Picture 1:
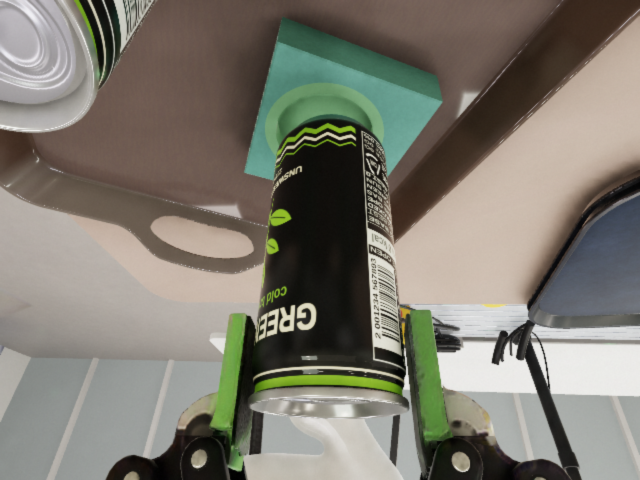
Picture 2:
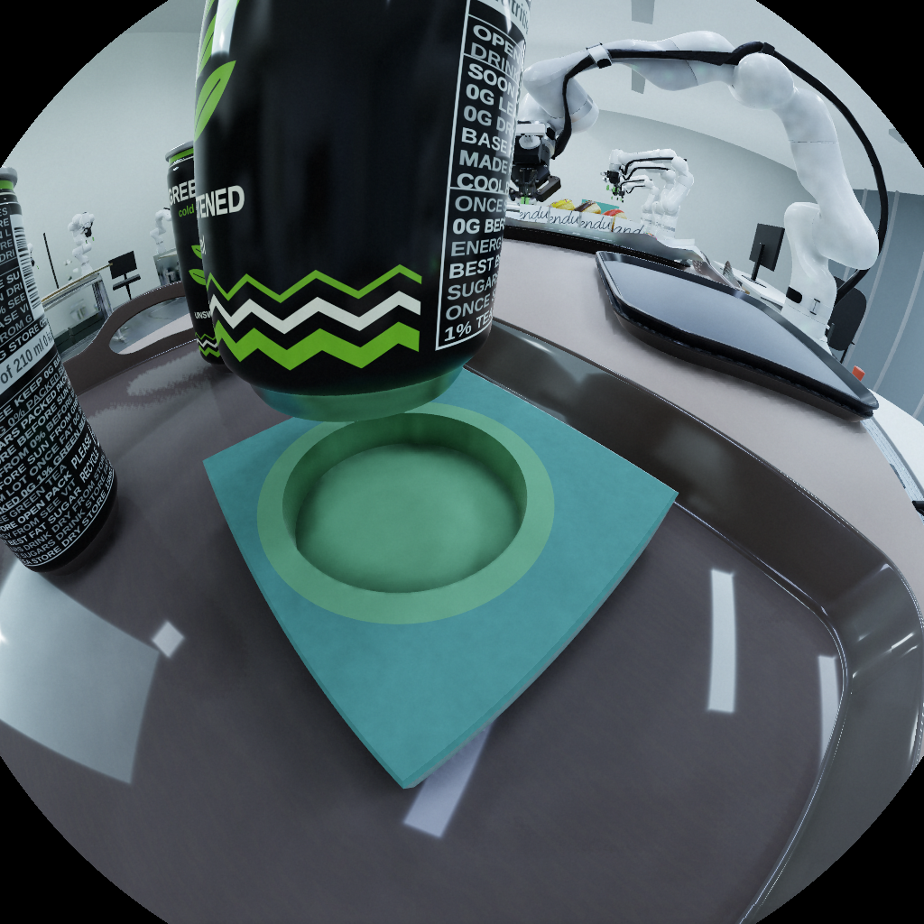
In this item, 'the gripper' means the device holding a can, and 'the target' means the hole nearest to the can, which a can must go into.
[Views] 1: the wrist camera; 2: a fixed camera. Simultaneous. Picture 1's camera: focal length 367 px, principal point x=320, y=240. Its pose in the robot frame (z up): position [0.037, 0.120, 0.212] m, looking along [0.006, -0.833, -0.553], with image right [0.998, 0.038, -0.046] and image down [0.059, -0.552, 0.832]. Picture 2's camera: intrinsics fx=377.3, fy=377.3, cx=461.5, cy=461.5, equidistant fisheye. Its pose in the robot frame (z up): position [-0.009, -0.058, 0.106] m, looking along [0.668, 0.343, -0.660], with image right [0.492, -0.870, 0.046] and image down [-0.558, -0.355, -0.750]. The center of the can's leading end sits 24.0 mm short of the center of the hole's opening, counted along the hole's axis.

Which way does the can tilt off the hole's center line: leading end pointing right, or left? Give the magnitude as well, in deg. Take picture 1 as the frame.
left, 1 deg

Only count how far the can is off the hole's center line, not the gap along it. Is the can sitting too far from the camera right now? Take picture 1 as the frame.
No

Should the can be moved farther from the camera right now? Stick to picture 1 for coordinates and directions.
Yes

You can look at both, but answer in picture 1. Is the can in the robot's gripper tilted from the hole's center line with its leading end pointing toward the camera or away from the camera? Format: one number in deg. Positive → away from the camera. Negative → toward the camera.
-2

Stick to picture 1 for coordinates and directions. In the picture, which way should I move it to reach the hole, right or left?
left

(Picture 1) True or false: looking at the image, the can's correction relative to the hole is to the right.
False
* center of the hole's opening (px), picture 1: x=324, y=136
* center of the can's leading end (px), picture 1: x=330, y=148
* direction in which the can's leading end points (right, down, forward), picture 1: [0.02, -0.85, 0.52]
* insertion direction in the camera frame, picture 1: [0.05, -0.83, 0.55]
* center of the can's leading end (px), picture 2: x=356, y=363
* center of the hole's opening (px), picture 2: x=403, y=482
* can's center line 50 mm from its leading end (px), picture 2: x=356, y=108
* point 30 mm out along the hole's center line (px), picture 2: x=394, y=357
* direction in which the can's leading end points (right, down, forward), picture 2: [-0.09, 0.75, 0.65]
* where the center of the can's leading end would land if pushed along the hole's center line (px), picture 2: x=367, y=452
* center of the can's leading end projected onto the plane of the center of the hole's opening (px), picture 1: x=332, y=117
